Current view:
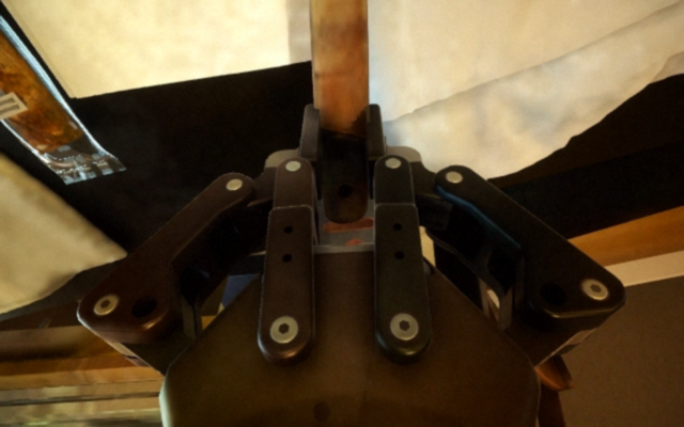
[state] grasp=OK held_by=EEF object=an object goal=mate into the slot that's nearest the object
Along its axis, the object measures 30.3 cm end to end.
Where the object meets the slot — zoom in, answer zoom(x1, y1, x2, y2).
zoom(240, 40, 470, 270)
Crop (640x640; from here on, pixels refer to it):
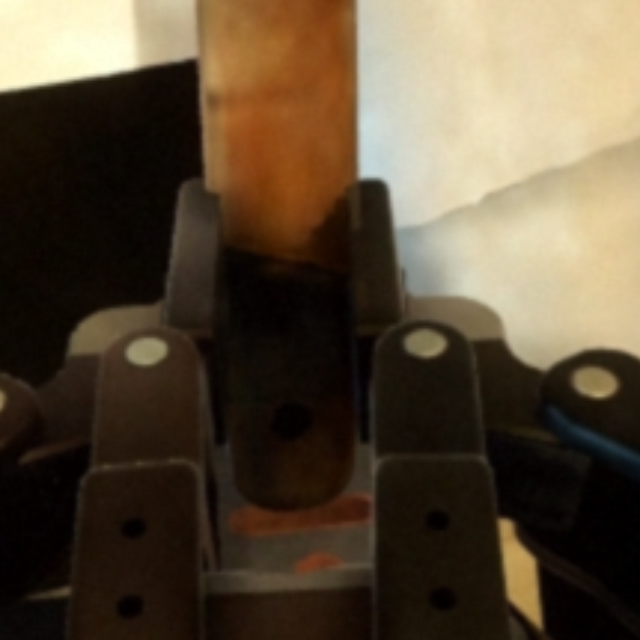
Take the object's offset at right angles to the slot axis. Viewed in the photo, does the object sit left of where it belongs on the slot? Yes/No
Yes
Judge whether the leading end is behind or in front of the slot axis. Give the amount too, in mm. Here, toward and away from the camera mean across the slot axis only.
Behind, 2.2 mm
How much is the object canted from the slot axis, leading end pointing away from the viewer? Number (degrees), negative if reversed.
-1
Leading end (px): (293, 500)
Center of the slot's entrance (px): (308, 512)
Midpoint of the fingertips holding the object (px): (286, 239)
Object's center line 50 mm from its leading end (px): (283, 254)
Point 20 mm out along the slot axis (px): (305, 427)
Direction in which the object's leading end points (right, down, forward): [0.04, 0.78, 0.62]
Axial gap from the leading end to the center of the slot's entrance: 1.4 mm
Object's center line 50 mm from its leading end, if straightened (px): (283, 258)
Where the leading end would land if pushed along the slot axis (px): (294, 505)
